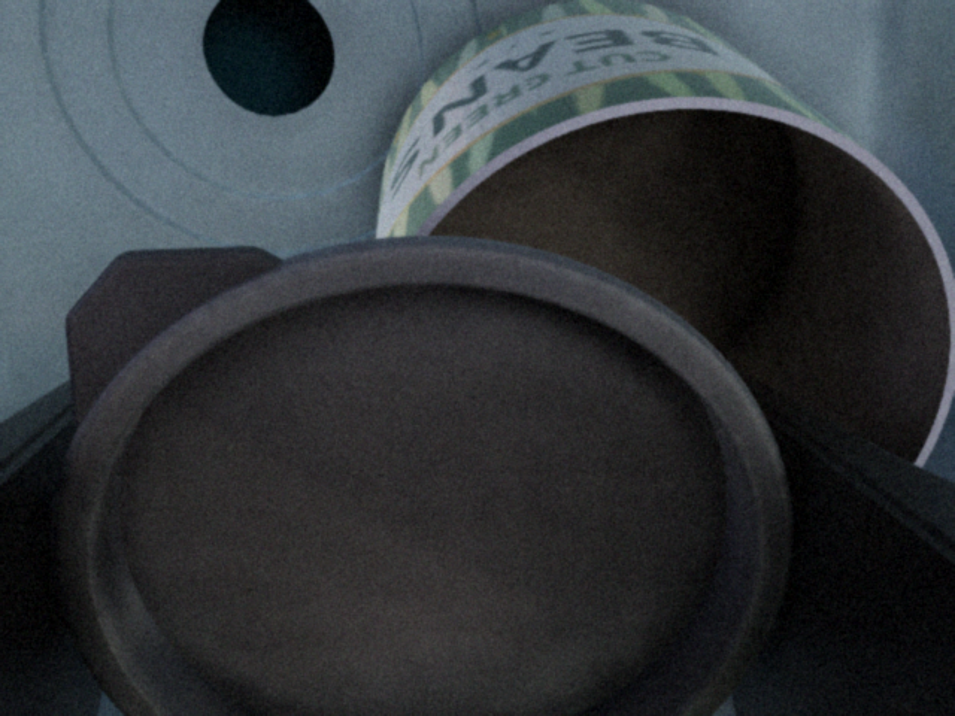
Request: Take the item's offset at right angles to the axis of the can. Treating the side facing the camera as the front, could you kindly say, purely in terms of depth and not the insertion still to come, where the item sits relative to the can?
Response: Behind it
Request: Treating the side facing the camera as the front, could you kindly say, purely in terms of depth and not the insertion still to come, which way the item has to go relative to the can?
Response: Toward the front
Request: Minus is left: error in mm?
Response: -25 mm
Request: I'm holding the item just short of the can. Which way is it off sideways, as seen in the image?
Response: Left.
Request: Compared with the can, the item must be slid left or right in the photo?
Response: Right
